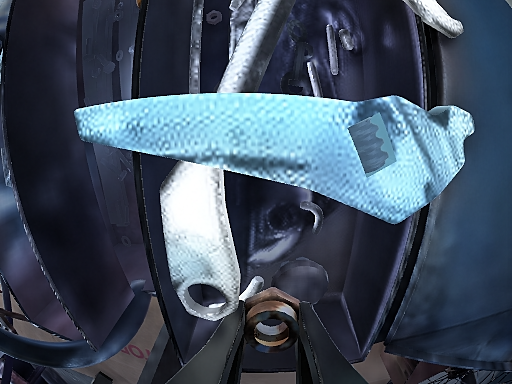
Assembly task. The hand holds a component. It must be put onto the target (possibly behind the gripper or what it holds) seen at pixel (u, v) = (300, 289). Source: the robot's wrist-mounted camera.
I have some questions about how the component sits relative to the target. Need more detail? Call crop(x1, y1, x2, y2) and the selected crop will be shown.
crop(170, 190, 340, 360)
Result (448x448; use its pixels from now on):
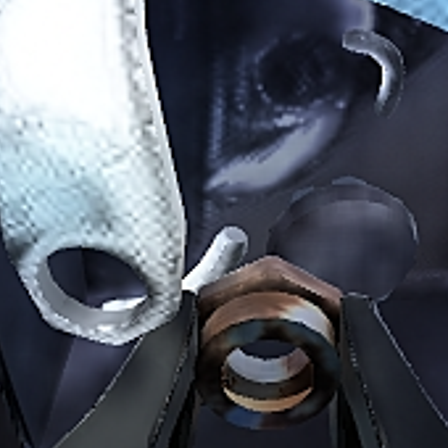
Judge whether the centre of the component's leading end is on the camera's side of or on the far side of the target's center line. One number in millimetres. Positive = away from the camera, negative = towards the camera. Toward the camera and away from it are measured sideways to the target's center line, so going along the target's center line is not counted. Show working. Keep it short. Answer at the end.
Leading end at (268, 324), target at (344, 262)
Gap along the axis ≈ 19.5 mm
Pushed straight on, it lands at (265, 255)
Its miss has a component of 18.6 px towards the camera
Scale that way ≈ 3.71 px/mm
Offset = 18.6 / 3.71 = 5.0 mm
Final answer: -5.0
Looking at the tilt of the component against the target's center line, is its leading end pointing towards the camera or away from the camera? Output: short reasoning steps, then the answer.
If it were straight, the component would be seen about 46° from end-on
It's seen about 31° from end-on
Its back end leans 46 - 31 = 15° towards the camera, so its leading end points away from the camera
Final answer: Away
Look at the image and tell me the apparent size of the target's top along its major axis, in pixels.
149
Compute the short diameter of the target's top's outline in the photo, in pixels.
108
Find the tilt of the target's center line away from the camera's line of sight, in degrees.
41
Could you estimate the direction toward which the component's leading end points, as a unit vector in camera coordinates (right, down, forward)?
[0.07, -0.01, 1.00]
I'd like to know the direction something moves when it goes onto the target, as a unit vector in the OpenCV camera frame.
[0.03, -0.27, 0.96]
